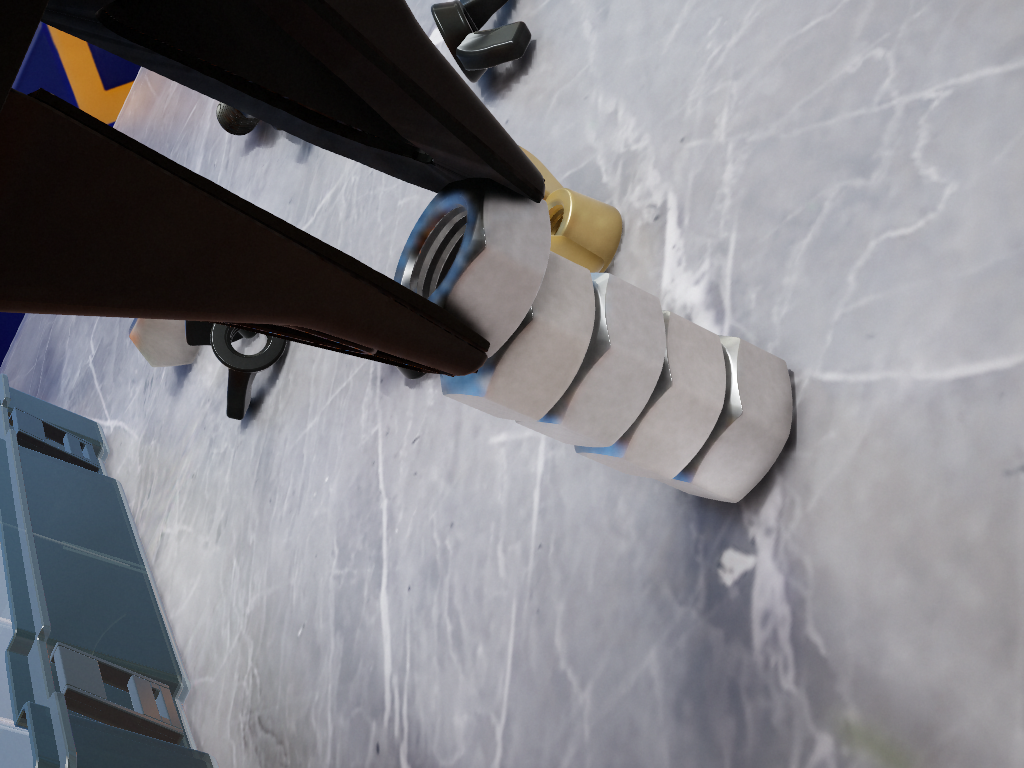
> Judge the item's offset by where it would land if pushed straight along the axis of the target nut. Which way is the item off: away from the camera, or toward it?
toward
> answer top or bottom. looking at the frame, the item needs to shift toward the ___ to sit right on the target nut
bottom
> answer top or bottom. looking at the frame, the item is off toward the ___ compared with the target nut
top
